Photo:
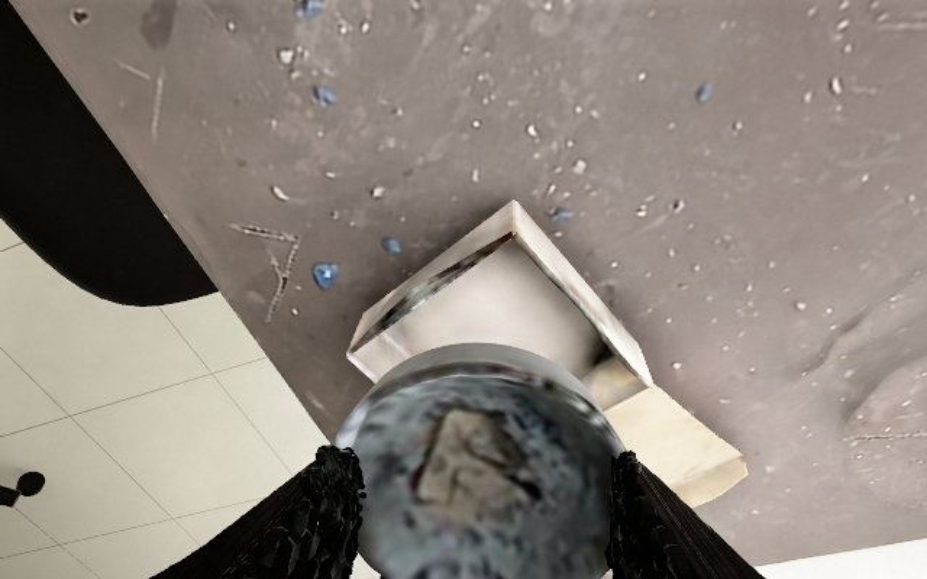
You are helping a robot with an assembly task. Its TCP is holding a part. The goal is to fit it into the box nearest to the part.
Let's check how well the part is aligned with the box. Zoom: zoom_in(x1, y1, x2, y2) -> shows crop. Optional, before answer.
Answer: zoom_in(280, 79, 780, 579)
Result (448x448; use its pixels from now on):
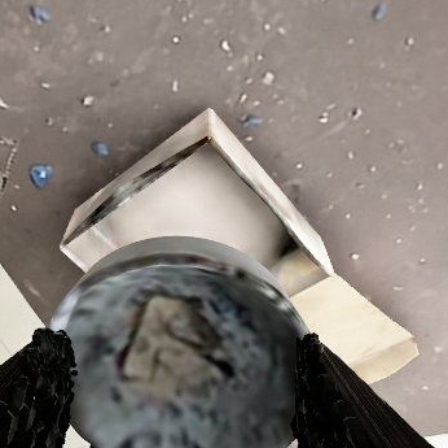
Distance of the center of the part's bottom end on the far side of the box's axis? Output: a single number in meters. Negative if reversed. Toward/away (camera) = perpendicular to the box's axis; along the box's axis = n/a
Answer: -0.0037
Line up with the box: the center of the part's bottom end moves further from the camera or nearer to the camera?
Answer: Further
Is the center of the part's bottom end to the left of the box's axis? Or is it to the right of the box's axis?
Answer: Left
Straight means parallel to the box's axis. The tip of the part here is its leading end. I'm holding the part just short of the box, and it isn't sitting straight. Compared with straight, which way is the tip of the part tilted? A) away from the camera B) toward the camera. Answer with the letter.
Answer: A
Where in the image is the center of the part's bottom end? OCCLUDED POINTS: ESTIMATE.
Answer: [180, 338]
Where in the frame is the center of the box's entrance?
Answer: [196, 262]
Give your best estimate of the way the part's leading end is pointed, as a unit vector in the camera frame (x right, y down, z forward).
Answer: [0.07, -0.31, 0.95]
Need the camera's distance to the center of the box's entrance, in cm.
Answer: 13.5 cm
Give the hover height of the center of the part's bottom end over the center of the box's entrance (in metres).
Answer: 0.0290 m
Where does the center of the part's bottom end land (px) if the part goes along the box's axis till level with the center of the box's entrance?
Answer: [184, 251]
